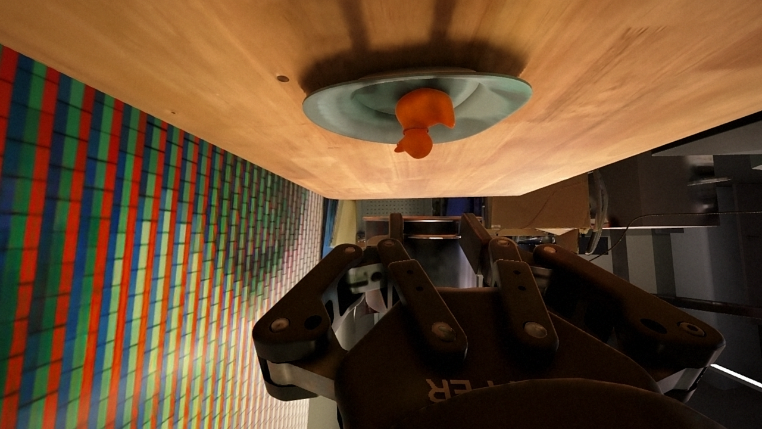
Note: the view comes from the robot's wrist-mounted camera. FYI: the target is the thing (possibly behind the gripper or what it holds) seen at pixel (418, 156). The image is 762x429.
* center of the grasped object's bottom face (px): (420, 216)
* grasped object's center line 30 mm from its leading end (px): (420, 253)
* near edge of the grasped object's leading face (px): (420, 217)
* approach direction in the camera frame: [-0.01, -1.00, 0.08]
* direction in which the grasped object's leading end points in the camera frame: [-0.01, -1.00, 0.00]
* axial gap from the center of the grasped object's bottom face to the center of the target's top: 49.6 mm
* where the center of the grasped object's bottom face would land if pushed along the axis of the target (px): (418, 157)
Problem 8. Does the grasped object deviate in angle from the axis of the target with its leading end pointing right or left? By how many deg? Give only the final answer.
right, 1°
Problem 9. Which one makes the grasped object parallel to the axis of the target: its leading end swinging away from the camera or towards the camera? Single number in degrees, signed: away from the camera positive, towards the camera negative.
5
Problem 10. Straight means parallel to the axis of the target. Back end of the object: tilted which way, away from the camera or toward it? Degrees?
Away from the camera, 5°
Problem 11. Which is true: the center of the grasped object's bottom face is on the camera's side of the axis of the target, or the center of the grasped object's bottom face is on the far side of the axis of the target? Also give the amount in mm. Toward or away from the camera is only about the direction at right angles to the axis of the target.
Unclear from this view: somewhere between 8.0 mm to the camera's side and 4.0 mm to the far side. A closer look or another angle would help.
